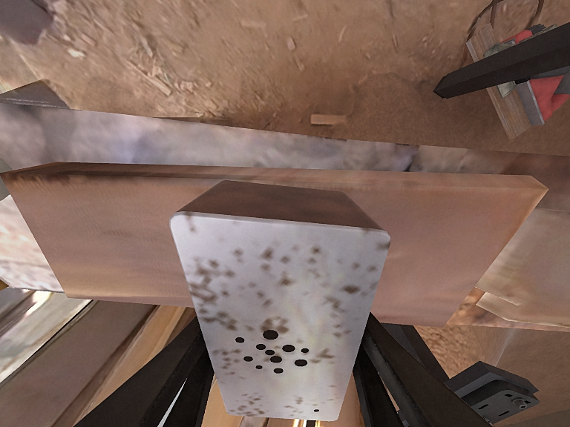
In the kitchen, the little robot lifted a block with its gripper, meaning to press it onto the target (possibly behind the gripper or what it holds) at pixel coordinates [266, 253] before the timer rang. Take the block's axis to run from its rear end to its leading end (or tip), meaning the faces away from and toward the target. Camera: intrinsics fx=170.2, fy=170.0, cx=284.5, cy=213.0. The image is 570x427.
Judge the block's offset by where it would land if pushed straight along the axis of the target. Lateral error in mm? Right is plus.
14 mm

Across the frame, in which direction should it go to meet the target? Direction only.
left

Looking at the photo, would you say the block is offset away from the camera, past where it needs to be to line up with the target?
No

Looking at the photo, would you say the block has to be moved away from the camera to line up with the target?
Yes

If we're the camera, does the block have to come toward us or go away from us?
away from us
